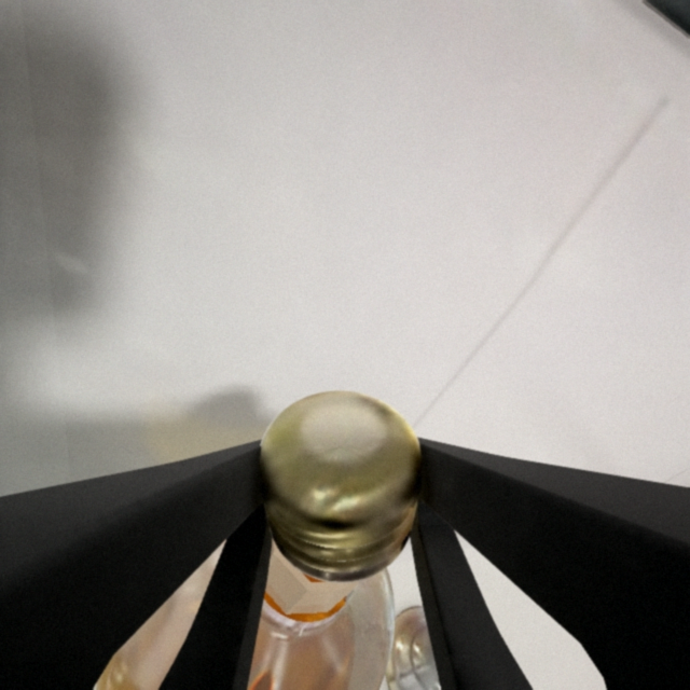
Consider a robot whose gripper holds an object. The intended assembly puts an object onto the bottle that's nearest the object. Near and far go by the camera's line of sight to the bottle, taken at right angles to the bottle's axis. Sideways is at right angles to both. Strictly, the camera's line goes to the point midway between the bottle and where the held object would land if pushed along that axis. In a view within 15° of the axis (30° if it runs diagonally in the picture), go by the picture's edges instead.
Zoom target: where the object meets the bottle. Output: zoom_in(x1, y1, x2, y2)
zoom_in(230, 400, 460, 630)
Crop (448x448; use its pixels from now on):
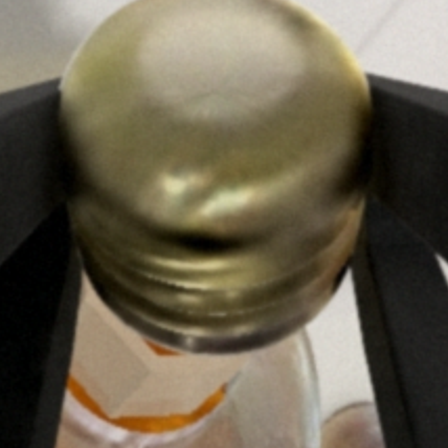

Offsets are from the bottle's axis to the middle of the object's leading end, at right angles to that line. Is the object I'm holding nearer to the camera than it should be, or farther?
It's farther than it should be.

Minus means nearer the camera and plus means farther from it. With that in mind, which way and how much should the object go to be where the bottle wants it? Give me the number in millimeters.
-2.0 mm

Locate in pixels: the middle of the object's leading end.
(216, 201)

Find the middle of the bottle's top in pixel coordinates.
(187, 255)

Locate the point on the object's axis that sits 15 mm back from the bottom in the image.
(220, 117)

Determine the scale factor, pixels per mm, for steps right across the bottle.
9.8

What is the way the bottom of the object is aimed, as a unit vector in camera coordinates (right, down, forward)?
[-0.03, 0.76, 0.65]

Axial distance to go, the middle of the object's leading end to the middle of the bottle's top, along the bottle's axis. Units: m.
0.0077 m

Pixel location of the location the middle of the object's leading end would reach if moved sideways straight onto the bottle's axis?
(213, 223)

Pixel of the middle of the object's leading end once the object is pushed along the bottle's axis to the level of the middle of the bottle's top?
(190, 234)
